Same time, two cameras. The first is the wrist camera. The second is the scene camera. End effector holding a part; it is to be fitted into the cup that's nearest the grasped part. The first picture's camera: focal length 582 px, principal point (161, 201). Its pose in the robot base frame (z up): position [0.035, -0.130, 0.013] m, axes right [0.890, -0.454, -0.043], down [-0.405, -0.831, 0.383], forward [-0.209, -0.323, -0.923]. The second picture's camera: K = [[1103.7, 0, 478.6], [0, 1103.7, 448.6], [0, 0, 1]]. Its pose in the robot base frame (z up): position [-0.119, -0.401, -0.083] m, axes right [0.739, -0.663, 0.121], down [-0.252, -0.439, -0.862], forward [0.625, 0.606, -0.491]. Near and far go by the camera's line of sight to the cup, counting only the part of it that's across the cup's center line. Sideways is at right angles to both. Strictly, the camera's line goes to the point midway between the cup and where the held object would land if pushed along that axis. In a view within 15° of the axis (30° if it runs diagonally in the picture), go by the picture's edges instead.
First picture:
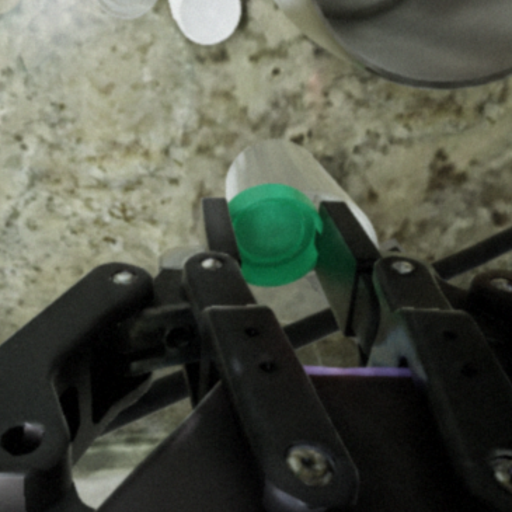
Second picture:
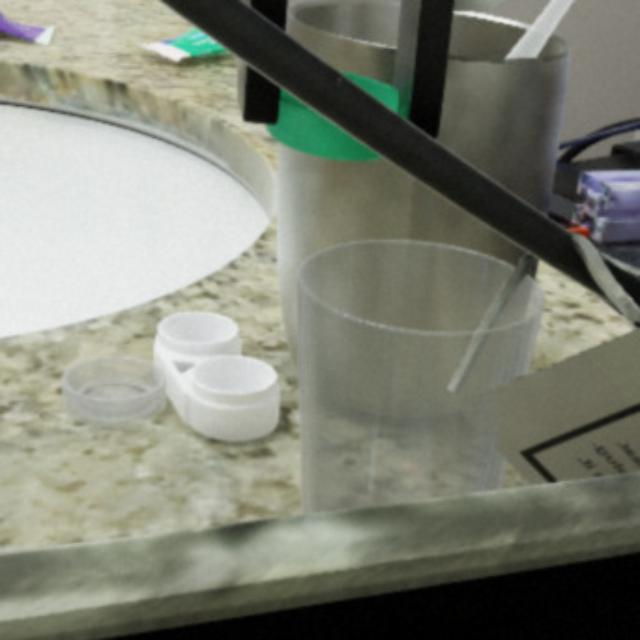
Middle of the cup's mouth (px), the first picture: (301, 260)
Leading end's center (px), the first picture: (267, 227)
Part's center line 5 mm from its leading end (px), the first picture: (270, 236)
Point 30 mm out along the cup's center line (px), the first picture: (319, 307)
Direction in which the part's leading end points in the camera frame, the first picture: [0.02, -0.47, 0.88]
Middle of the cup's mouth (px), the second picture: (422, 282)
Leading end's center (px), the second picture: (335, 135)
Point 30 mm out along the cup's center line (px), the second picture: (436, 141)
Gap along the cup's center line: 24 mm
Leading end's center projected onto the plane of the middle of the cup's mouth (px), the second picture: (329, 241)
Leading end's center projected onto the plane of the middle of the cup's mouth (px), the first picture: (258, 197)

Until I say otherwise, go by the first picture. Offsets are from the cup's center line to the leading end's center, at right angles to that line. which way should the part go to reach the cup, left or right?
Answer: right

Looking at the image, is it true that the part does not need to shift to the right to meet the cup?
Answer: No

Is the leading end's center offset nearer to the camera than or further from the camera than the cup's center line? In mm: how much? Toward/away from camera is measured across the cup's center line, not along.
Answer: 28 mm nearer

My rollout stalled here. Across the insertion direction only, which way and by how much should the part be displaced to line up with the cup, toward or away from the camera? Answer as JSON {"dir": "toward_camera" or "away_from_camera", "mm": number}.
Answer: {"dir": "away_from_camera", "mm": 28}

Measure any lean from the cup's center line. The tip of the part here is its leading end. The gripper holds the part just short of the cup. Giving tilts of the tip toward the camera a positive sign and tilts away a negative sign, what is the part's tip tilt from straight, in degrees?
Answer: +6°

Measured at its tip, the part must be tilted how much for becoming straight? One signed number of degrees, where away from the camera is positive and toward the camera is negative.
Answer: +6°

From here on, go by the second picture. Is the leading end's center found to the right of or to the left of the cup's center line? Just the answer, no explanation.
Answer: Left
